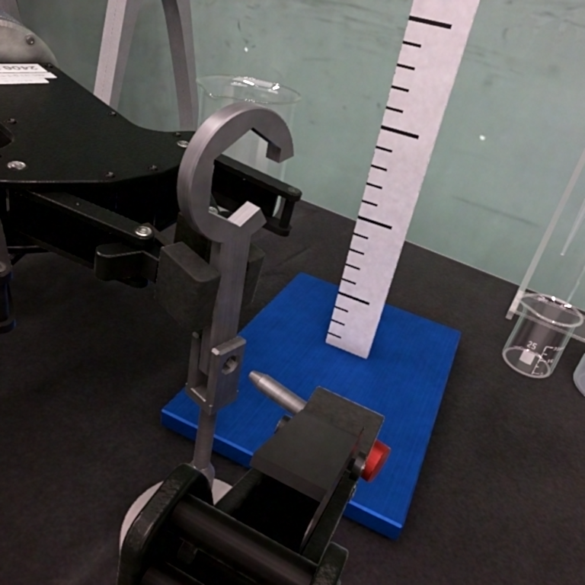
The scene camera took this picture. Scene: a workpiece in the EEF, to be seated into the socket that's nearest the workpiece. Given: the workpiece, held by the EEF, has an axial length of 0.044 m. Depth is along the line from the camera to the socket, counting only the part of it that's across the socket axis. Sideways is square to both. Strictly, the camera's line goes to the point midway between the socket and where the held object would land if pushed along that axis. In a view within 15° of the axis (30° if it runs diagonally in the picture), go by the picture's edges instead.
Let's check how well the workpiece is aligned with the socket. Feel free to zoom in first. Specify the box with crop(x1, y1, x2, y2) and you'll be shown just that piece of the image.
crop(180, 290, 320, 430)
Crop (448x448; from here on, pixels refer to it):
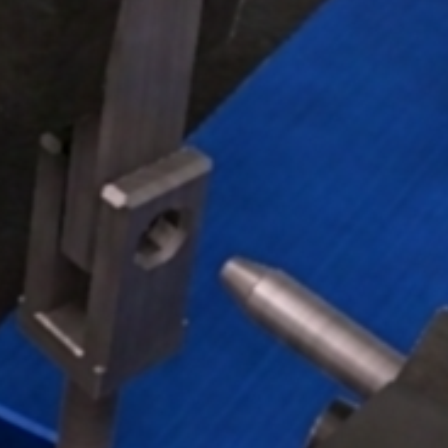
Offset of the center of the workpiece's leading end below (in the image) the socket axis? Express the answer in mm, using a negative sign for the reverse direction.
-1.5
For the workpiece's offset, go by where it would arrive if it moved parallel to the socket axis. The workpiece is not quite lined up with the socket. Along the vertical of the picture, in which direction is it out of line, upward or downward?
Upward
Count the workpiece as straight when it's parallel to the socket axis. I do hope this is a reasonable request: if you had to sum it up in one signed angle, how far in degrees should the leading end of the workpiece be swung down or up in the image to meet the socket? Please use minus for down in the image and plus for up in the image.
+4°
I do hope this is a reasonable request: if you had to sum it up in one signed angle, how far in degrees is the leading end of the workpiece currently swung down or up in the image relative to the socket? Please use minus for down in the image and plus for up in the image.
-4°
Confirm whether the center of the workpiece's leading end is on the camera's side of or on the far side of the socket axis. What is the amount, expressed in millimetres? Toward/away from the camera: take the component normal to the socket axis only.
camera's side, 6.5 mm
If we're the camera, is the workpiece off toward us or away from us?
toward us
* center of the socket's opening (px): (163, 235)
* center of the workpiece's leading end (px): (227, 268)
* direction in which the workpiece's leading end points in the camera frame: [-0.78, -0.46, 0.43]
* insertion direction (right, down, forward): [-0.72, -0.49, 0.50]
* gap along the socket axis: 11.2 mm
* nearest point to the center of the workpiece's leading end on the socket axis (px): (242, 302)
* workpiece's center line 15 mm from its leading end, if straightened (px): (346, 367)
